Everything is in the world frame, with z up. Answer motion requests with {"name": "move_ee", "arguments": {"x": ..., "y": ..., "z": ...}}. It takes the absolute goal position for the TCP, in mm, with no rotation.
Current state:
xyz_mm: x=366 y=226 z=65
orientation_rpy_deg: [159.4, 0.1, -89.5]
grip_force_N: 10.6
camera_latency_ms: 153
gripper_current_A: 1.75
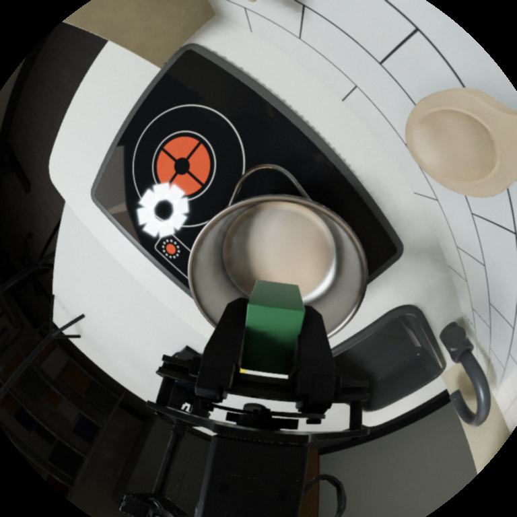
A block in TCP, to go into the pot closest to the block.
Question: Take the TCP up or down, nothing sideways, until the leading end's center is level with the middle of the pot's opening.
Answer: {"name": "move_ee", "arguments": {"x": 366, "y": 226, "z": 55}}

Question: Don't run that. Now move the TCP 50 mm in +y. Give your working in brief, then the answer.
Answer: Now at x=366 y=226 z=65
Move by x=0 y=50 z=0
x: 366 + 0 = 366
y: 226 + 50 = 276
z: 65 + 0 = 65
Answer: {"name": "move_ee", "arguments": {"x": 366, "y": 276, "z": 65}}
